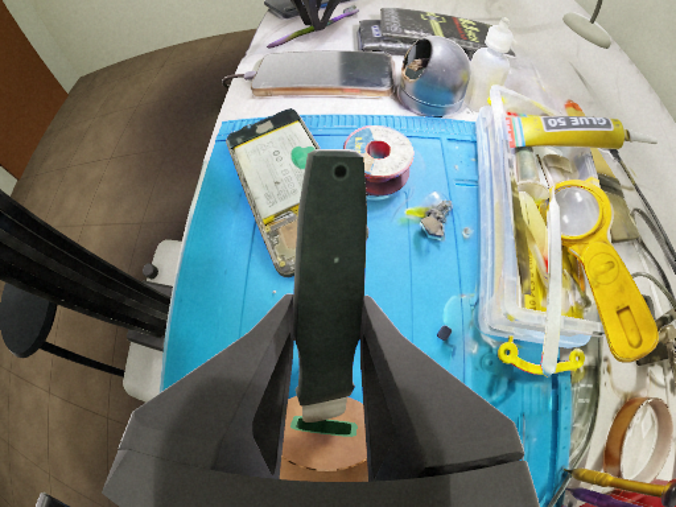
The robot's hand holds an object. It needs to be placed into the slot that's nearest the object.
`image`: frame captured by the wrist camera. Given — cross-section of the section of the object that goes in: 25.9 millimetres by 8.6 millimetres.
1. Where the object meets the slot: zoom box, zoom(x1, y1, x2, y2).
zoom(190, 210, 430, 450)
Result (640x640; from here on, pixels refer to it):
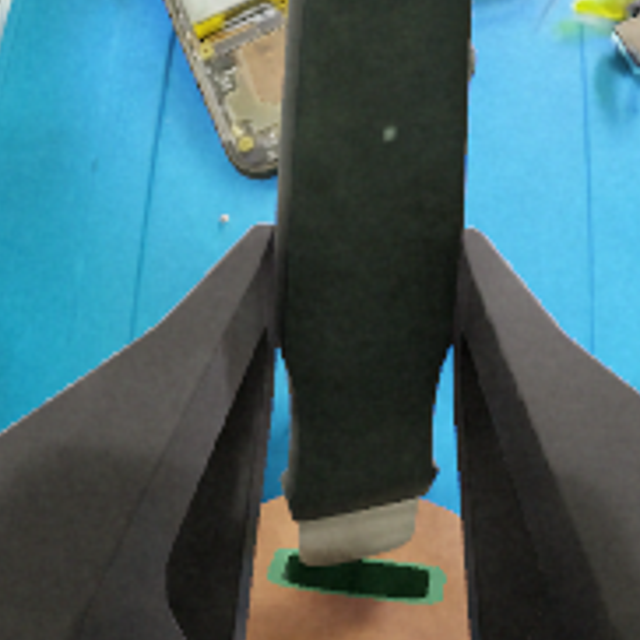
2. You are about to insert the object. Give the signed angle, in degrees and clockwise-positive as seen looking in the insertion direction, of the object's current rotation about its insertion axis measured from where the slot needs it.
-26°
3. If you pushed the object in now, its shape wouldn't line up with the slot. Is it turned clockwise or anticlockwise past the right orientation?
It's turned anticlockwise past it.
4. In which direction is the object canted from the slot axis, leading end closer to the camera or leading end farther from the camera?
Farther
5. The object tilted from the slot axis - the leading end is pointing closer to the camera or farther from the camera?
Farther
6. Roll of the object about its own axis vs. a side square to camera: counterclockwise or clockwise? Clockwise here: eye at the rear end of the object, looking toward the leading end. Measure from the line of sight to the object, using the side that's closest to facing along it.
Counterclockwise
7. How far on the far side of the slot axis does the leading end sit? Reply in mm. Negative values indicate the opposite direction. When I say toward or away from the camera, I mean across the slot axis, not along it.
-0.6
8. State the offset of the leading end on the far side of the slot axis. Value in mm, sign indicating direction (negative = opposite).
-0.6
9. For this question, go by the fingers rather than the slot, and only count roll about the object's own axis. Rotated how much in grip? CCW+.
+19°
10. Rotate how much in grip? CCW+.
-19°
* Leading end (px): [357, 558]
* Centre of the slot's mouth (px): [356, 576]
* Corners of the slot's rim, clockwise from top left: [290, 550], [430, 567], [427, 601], [279, 582]
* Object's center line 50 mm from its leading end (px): [366, 349]
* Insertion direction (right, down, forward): [-0.06, 0.98, 0.20]
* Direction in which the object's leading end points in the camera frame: [-0.05, 0.92, 0.38]
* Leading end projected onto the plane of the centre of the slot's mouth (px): [356, 578]
